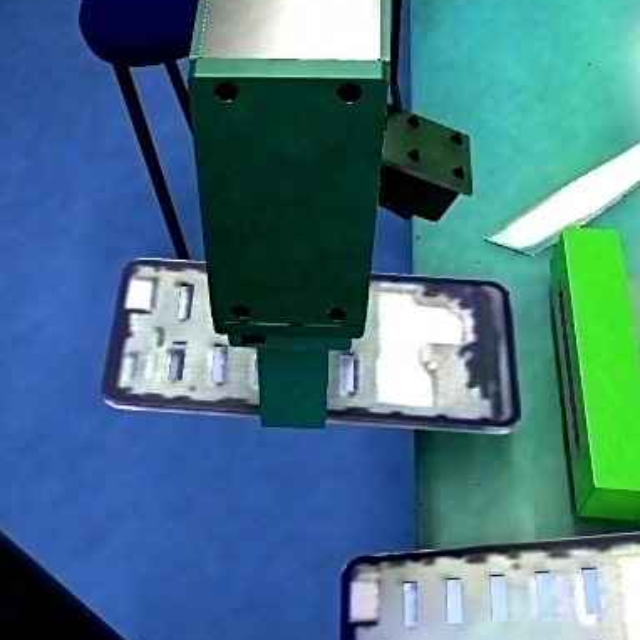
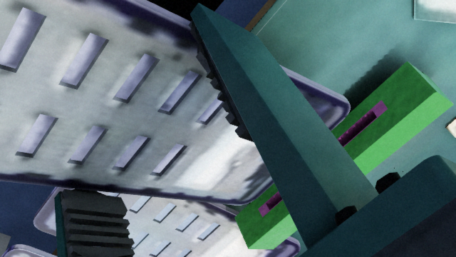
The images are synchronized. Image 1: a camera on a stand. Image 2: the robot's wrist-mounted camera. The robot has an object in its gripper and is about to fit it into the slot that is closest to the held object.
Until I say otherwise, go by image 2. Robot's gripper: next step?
Move the object 3 mm farther from the camera. Then guide it straight in.

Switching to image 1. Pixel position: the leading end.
(515, 354)

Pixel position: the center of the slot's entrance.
(568, 365)

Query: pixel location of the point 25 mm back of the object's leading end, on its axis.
(453, 350)

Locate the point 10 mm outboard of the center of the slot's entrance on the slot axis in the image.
(543, 363)

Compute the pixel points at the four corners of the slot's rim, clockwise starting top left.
(561, 288), (580, 443), (576, 450), (558, 296)

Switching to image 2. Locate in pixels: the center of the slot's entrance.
(316, 163)

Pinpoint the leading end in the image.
(297, 158)

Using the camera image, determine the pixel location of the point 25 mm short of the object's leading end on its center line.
(264, 149)

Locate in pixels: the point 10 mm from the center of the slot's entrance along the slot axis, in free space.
(306, 160)

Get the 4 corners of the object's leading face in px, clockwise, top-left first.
(251, 196), (346, 108), (350, 114), (254, 201)

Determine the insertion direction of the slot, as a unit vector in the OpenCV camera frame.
[0.70, 0.20, 0.69]

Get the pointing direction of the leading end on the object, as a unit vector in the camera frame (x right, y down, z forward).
[0.70, 0.20, 0.69]

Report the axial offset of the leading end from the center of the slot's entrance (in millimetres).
22

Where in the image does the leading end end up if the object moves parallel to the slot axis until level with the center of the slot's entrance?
(321, 164)

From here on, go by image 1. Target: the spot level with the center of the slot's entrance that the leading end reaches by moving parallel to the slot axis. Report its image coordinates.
(569, 358)

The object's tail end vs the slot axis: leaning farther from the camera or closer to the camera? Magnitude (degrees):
0°
